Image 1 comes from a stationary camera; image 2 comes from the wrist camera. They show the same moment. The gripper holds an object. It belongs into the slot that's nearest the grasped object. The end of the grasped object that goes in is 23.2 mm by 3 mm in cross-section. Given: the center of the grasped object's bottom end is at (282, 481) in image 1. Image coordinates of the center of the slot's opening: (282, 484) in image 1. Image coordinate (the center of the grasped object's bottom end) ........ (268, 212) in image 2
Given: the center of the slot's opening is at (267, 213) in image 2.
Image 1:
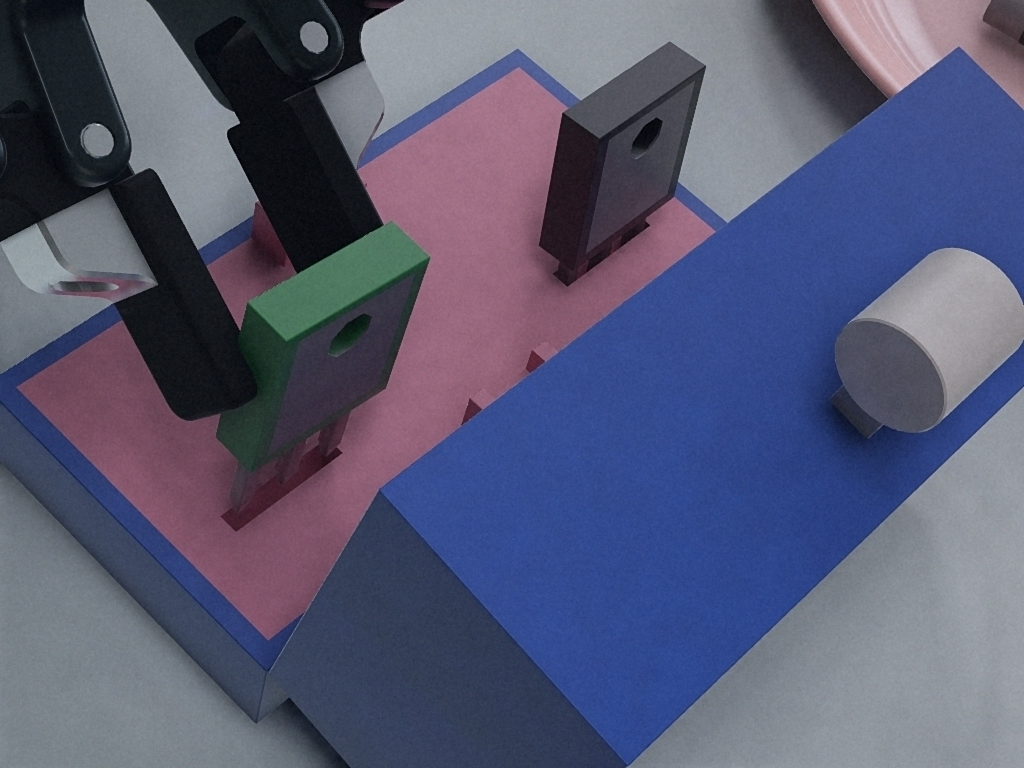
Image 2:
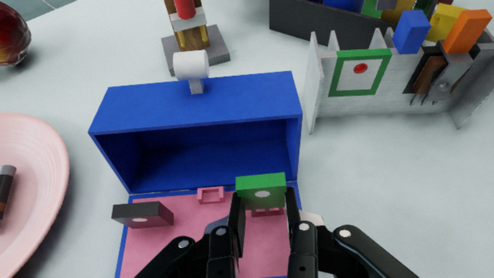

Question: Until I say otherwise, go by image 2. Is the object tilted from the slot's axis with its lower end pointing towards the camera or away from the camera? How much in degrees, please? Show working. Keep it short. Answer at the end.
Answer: Lower end at (268, 212)
50 mm back along its center line: (261, 183)
If it were straight, that would be at (267, 184)
The difference has a component of 0.4 px away from the camera
At about 1.51 px/mm, that's 0.4 / 1.51 = 0.3 mm
Its upper end leans asin(0.3 / 50) = 0° that way
Final answer: 0 degrees
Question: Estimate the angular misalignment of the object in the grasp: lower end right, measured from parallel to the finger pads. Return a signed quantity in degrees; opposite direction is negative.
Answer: 1
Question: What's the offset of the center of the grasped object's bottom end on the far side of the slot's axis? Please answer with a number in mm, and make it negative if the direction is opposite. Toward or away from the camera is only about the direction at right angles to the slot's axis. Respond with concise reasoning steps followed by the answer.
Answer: Image 2: lower end at (268, 212), slot at (267, 213)
Image 1: lower end at (282, 481), slot at (282, 484)
Let g be the gap along the axis, d the offset away from image 2's camera, and s the offset to the right in image 2
s ≈ 0.3 mm
In image 2 it looks 0.6 mm out along the axis: 0.33 g + 0.94 d = 0.6
In image 1 it looks 0.5 mm out along the axis: 0.53 g - 0.58 d - 0.61 s = 0.5
Solving: g = 1.4 mm, d = 0.1 mm
Final answer: 0.1
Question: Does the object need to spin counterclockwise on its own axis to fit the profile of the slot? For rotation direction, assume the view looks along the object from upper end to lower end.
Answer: yes
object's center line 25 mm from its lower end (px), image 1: (307, 393)
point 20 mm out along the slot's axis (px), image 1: (294, 419)
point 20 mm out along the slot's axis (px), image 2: (267, 203)
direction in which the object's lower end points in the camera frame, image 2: [0.15, 0.56, 0.82]
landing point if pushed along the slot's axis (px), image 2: (268, 213)
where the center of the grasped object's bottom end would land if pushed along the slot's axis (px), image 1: (281, 485)
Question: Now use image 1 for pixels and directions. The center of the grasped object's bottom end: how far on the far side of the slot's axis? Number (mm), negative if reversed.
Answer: -0.3
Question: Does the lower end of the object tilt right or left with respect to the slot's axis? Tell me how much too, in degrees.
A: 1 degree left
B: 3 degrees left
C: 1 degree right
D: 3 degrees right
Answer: B
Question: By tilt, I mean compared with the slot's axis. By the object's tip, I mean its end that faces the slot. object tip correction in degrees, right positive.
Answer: 3
